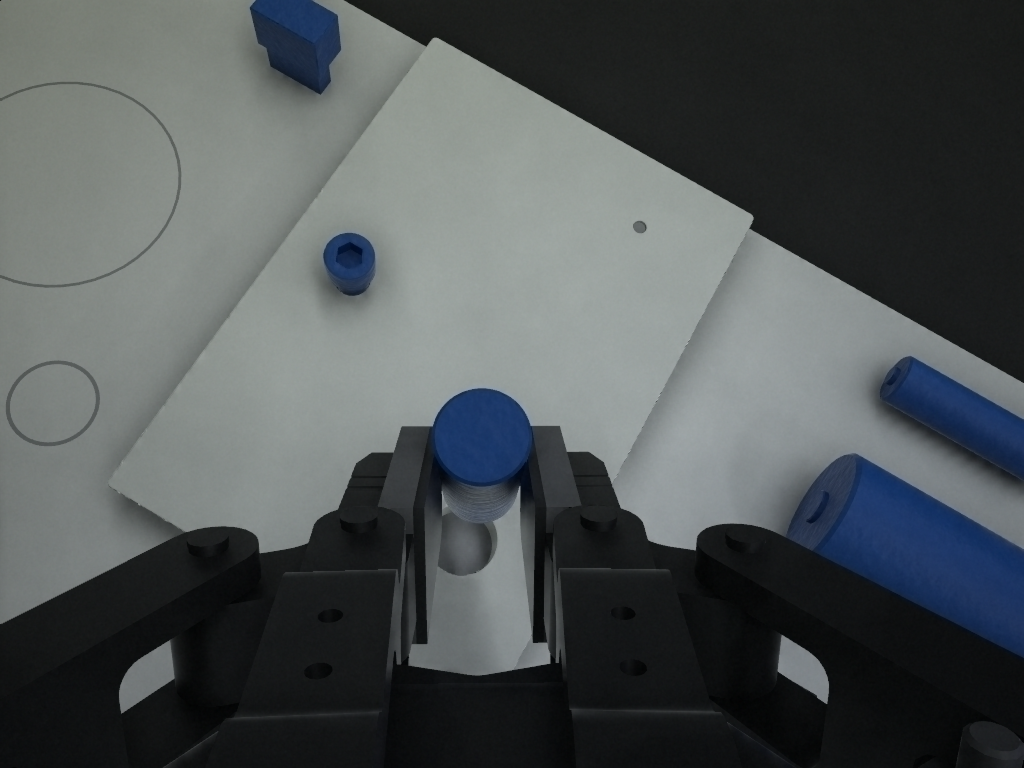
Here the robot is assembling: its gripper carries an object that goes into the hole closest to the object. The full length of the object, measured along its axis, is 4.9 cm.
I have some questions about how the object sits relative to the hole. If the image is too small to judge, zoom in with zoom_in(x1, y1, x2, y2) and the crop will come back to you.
zoom_in(340, 370, 580, 610)
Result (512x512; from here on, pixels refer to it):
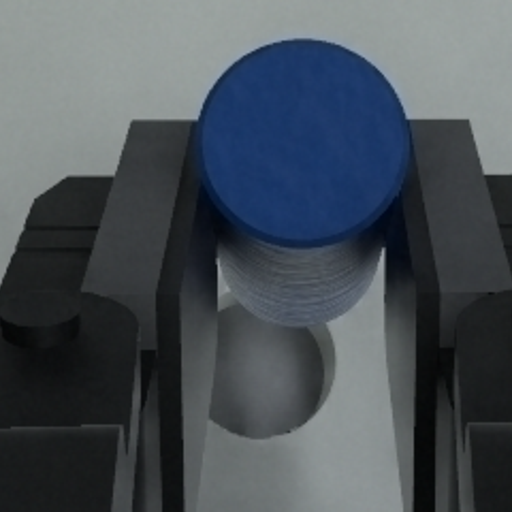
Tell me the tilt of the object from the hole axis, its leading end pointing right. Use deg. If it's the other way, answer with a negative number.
4
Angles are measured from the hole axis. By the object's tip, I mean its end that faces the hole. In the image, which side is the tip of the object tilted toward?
Right
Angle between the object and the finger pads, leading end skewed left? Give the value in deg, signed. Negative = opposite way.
1
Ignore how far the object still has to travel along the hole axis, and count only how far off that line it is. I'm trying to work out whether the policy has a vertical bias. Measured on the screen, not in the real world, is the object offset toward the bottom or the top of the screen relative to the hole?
Top
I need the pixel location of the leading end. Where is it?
[298, 246]
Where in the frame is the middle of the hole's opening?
[259, 360]
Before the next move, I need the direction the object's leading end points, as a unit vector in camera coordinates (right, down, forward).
[-0.04, 0.27, 0.96]
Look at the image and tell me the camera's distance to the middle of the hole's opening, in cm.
21.8 cm
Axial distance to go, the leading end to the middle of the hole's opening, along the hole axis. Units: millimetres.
Hard to tell when looking along the axis: probably 13 to 36 mm. A side view would help.
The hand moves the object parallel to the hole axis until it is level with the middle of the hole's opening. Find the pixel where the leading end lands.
[276, 293]
